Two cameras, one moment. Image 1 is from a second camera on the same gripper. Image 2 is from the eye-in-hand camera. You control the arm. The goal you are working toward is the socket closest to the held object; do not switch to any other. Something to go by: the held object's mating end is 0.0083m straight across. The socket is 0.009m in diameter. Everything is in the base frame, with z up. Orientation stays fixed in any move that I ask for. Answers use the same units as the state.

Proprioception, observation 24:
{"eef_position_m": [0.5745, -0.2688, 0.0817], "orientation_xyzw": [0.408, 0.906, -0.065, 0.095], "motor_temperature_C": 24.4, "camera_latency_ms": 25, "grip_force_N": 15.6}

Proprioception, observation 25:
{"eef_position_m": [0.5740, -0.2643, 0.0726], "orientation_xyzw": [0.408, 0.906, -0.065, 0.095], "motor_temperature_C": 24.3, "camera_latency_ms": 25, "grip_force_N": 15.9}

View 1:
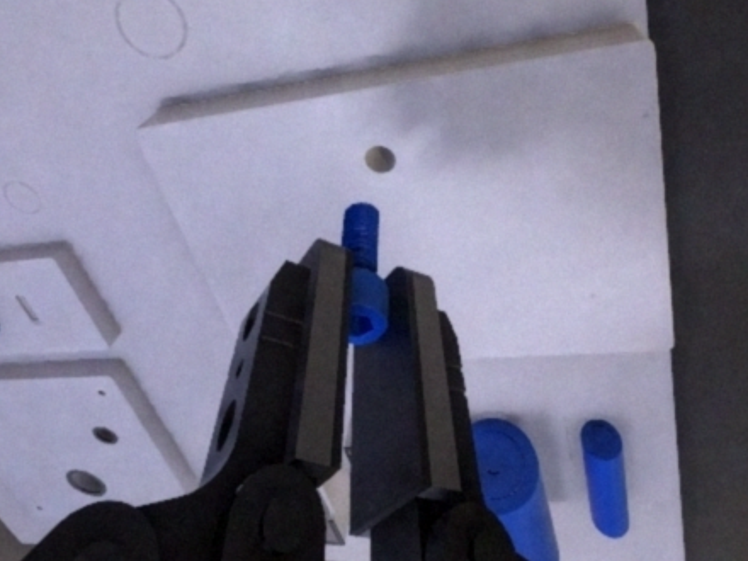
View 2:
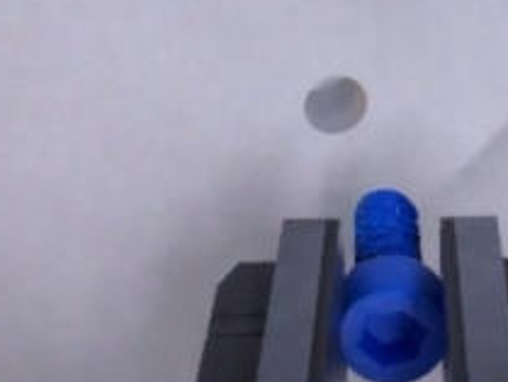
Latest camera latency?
25 ms

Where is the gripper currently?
[0.5740, -0.2643, 0.0726]

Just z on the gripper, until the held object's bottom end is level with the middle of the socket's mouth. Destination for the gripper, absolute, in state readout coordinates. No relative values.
[0.5740, -0.2643, 0.0454]

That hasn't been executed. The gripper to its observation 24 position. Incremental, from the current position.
[0.0005, -0.0045, 0.0091]
